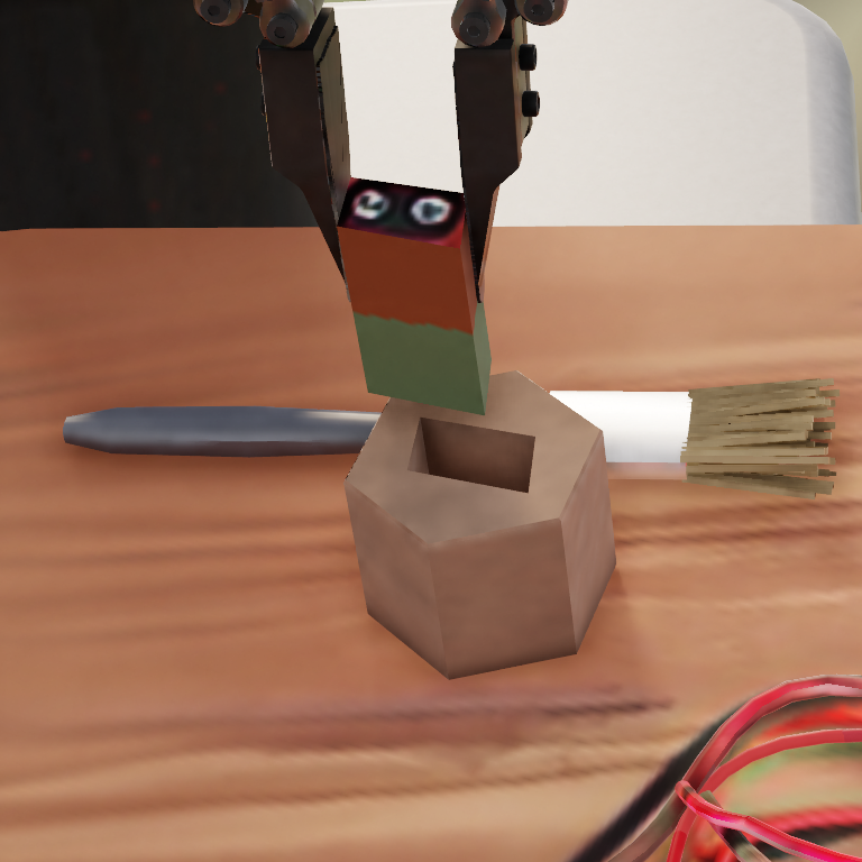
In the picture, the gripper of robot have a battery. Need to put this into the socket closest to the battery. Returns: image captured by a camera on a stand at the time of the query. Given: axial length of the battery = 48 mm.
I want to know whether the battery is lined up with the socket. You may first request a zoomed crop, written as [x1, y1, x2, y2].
[180, 60, 660, 540]
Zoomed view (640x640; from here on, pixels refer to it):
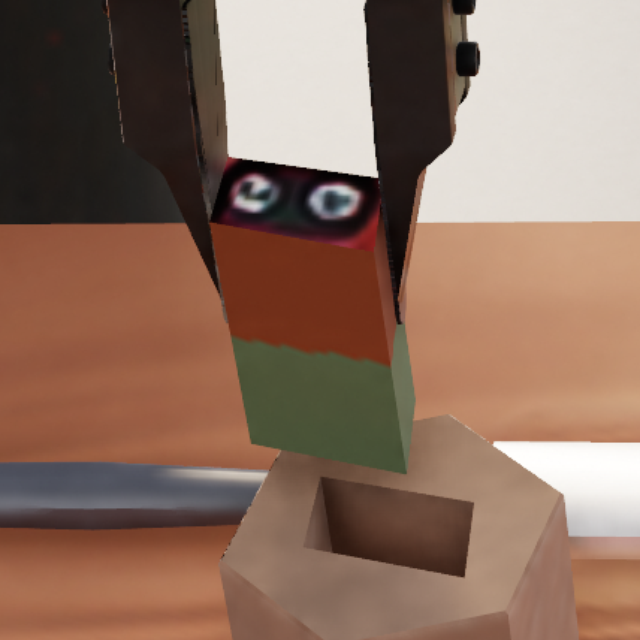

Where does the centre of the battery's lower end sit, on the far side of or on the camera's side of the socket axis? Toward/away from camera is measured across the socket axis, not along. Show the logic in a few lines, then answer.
Lower end at (335, 423), socket at (391, 526)
Gap along the axis ≈ 9.8 mm
Pushed straight in, it lands at (342, 469)
Its miss has a component of 63.4 px away from the camera
Scale that way ≈ 4.23 px/mm
Offset = 63.4 / 4.23 = 15.0 mm
Answer: far side

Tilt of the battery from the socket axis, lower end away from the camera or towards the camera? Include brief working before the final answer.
If it were straight, the battery would be seen about 49° from end-on
It's seen about 45° from end-on
Its top leans 49 - 45 = 4° towards the camera, so its lower end points away from the camera
Answer: away

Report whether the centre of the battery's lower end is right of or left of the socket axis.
left

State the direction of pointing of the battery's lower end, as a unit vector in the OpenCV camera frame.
[0.12, 0.69, 0.72]

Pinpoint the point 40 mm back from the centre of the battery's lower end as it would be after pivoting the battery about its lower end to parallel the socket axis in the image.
(306, 227)

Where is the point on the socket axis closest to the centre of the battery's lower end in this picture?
(384, 480)
